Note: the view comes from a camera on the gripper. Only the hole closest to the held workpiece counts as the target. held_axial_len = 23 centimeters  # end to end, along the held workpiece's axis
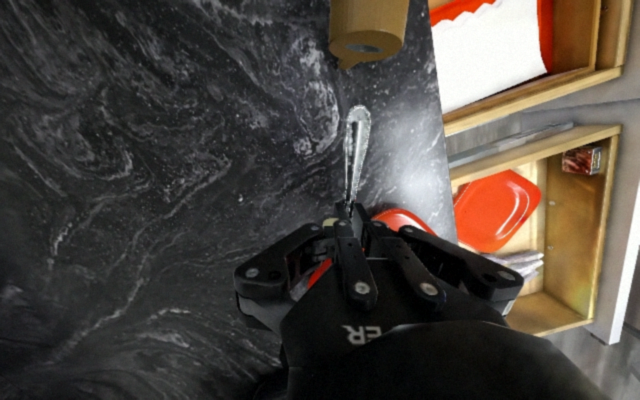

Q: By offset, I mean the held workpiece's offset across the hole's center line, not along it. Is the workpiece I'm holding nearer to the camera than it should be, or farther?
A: It's farther than it should be.
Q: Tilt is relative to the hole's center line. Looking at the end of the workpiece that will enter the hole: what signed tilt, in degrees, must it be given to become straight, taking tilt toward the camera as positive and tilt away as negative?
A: -3°
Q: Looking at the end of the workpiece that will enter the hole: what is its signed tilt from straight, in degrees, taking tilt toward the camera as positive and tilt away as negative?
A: 3°
